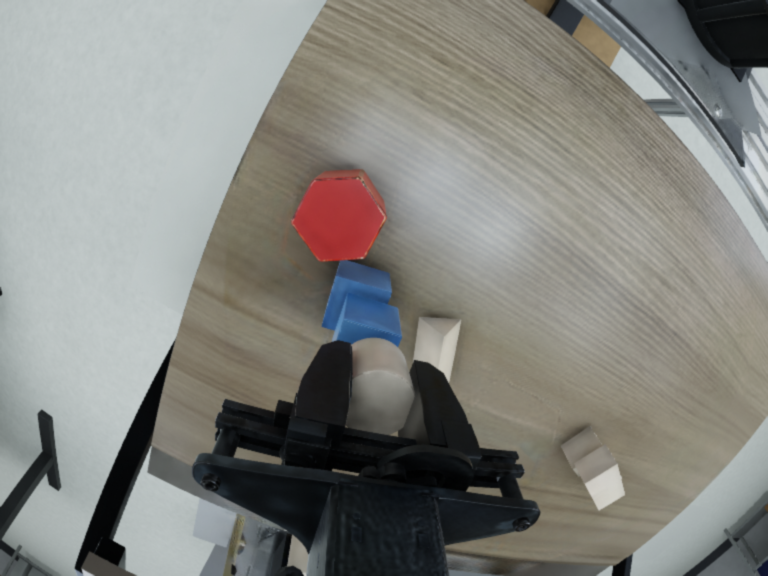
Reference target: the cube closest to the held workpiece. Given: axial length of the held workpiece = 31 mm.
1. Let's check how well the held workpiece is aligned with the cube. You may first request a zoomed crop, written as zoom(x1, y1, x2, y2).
zoom(290, 280, 450, 440)
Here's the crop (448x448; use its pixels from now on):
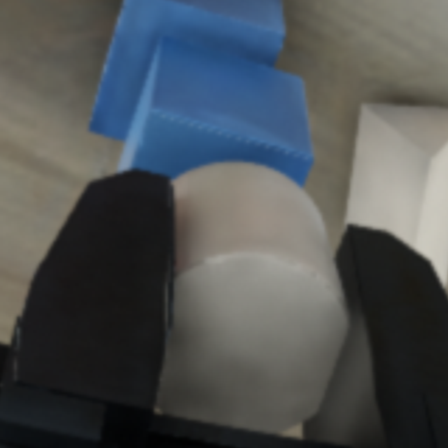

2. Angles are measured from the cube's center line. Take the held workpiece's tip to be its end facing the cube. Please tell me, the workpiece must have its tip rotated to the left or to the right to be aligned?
To the right.

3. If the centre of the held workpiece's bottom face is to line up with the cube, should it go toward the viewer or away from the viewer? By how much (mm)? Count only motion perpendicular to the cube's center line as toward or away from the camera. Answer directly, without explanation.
Toward, 1.8 mm

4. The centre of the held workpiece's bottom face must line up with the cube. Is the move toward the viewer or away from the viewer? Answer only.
Toward

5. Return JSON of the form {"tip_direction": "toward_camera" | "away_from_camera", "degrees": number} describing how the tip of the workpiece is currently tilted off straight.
{"tip_direction": "away_from_camera", "degrees": 7}

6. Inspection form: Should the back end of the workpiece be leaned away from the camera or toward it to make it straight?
The back end should be leaned 7° away from the camera.

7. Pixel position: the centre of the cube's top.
(205, 207)

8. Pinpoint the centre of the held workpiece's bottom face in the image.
(231, 246)

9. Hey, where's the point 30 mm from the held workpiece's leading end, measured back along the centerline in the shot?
(242, 350)

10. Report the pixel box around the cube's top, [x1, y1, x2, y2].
[100, 107, 317, 297]

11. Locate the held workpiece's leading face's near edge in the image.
(233, 159)

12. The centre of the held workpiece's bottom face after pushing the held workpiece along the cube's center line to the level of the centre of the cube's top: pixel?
(231, 217)
